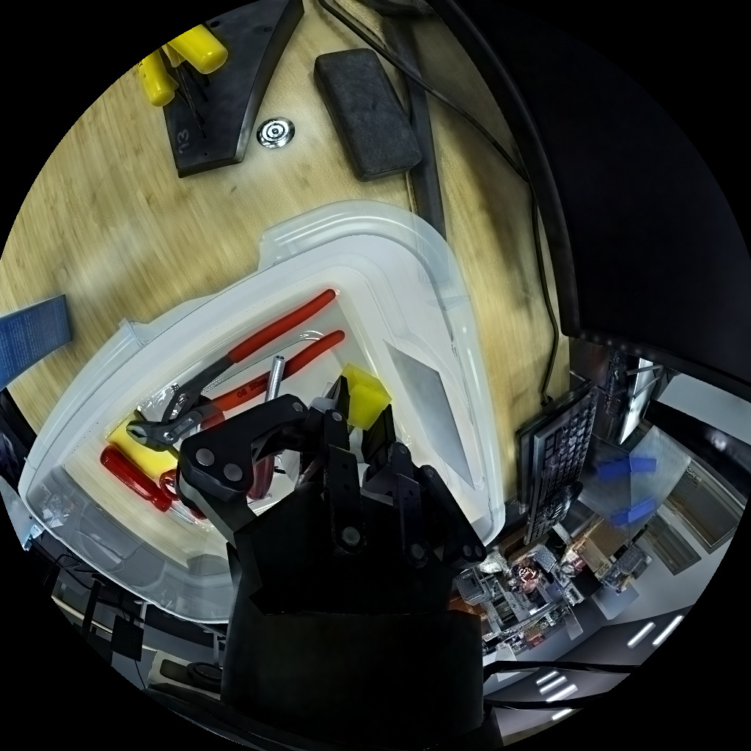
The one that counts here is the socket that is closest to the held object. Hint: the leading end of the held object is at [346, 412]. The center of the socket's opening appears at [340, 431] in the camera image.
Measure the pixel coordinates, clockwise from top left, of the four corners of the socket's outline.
[321, 414], [355, 426], [360, 449], [322, 437]

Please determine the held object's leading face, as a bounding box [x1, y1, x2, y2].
[326, 394, 368, 431]

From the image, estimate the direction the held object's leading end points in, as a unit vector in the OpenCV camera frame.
[-0.57, 0.79, 0.22]

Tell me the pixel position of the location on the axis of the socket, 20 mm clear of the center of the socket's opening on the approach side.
[353, 407]

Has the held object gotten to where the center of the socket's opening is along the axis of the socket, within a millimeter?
no

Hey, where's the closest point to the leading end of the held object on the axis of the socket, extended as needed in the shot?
[352, 409]

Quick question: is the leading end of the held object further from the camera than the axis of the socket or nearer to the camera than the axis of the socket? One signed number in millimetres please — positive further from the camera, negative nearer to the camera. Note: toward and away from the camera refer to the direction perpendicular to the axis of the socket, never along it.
-7.3

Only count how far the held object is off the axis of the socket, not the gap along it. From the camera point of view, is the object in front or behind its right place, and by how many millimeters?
In front, 7.3 mm

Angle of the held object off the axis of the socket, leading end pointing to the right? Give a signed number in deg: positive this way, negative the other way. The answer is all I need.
-6

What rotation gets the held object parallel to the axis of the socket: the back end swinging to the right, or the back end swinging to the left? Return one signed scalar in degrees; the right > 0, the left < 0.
-6

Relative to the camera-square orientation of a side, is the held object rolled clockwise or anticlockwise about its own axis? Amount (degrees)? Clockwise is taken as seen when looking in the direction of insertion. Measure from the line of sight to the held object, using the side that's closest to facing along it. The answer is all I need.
anticlockwise, 29°

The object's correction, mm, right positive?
2.0 mm

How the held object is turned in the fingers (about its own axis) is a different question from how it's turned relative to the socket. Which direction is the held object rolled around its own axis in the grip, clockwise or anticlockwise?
anticlockwise

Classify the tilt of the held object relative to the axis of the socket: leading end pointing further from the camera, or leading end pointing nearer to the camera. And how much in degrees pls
nearer, 3°

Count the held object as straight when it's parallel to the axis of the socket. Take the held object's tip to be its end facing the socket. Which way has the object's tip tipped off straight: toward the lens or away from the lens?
Toward the lens, by 3°.
